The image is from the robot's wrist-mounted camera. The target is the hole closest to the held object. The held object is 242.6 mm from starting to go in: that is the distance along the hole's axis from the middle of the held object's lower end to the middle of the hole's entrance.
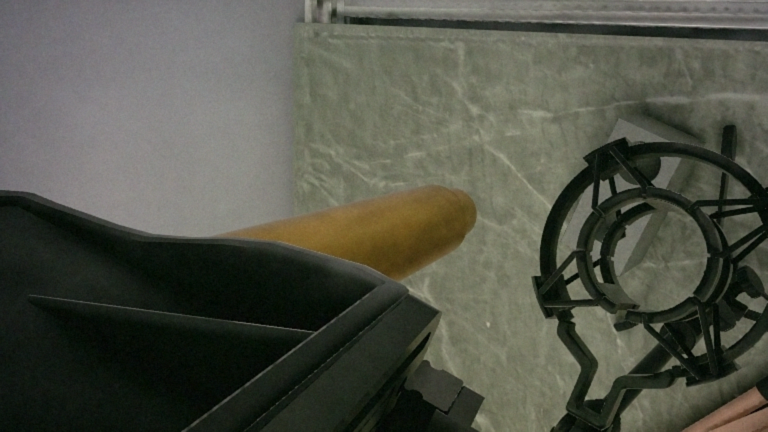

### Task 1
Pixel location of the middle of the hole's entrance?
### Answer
(638, 163)
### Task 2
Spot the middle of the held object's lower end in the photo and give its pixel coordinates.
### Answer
(453, 212)
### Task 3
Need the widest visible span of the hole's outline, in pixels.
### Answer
45 px
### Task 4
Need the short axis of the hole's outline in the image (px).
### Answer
44 px
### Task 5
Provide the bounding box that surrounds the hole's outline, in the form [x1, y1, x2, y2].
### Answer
[616, 141, 660, 185]
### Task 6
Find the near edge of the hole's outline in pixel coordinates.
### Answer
(659, 156)
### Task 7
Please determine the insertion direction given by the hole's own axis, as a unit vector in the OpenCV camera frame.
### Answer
[0.62, -0.17, 0.76]
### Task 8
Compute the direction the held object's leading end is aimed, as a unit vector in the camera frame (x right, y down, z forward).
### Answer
[0.48, -0.15, 0.86]
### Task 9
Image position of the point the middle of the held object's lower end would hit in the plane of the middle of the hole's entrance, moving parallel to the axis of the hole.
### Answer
(635, 156)
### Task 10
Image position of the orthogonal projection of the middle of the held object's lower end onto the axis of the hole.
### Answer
(457, 223)
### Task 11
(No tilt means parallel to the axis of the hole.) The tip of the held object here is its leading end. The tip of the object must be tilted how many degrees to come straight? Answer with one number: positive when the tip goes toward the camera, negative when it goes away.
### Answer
+10°
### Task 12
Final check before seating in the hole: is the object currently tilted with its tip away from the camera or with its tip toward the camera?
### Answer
It is tilted with its tip 10° away from the camera.
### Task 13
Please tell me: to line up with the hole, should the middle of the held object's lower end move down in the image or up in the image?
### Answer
down
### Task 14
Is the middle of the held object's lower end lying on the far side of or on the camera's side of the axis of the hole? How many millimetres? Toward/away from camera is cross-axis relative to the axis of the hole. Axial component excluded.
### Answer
far side, 0.4 mm
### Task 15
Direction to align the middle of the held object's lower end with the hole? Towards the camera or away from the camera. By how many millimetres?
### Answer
towards, 0.4 mm
